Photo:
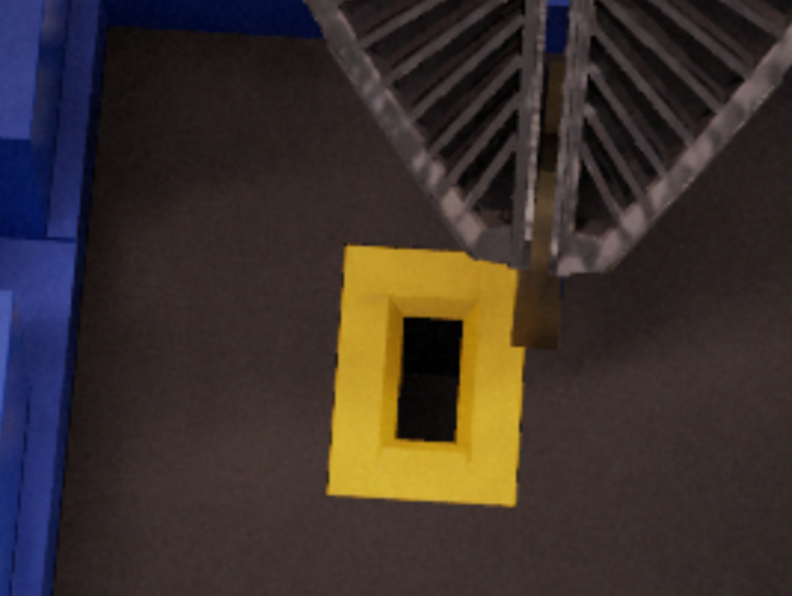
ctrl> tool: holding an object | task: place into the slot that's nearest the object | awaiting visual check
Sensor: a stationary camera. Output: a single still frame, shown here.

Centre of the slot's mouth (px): [429, 373]
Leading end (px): [538, 293]
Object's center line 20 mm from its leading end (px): [547, 191]
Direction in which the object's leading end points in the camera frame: [-0.03, 0.49, 0.87]
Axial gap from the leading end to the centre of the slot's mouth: 18.2 mm
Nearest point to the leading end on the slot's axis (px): [431, 299]
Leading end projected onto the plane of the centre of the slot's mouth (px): [533, 368]
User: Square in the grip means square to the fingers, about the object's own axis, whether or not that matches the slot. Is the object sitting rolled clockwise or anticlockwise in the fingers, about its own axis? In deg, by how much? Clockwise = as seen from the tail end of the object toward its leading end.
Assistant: 1 degree clockwise
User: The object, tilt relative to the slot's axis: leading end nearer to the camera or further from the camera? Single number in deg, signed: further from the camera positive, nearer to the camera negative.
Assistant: -4
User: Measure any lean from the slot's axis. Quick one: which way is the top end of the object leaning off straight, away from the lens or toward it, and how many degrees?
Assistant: Away from the lens, 4°
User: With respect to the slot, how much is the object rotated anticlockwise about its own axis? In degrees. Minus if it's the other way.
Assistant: -1
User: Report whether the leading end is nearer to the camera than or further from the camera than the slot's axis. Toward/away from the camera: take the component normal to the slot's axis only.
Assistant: Further
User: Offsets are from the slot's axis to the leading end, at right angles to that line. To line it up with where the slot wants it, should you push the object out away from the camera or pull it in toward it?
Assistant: Pull in
